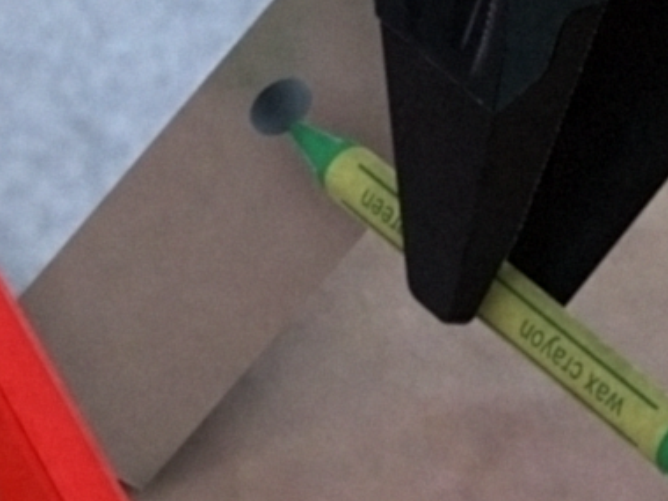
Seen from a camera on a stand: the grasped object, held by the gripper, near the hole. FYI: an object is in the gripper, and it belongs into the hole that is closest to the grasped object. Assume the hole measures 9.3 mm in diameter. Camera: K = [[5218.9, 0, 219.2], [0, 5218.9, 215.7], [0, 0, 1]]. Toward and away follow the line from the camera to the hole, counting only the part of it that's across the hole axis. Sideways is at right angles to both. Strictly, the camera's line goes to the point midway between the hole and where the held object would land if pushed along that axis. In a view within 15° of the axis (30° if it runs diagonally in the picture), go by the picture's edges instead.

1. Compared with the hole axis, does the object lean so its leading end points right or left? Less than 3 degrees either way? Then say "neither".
left
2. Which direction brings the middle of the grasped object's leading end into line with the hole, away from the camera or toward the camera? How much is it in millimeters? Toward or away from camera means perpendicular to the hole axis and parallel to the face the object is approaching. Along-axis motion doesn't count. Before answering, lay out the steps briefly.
Leading end at [294, 127], hole at [280, 107]
Gap along the axis ≈ 3.0 mm
Pushed straight in, it lands at [284, 115]
Its miss has a component of 8.6 px away from the camera
Scale that way ≈ 5.31 px/mm
Offset = 8.6 / 5.31 = 1.6 mm
Final answer: toward, 1.6 mm
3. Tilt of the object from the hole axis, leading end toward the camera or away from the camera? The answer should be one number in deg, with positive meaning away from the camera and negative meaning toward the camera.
2
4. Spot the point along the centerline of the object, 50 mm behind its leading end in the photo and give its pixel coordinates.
[503, 299]
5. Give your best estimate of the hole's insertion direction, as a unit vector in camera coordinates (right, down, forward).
[-0.43, -0.57, 0.71]
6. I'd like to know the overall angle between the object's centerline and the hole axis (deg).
9 degrees
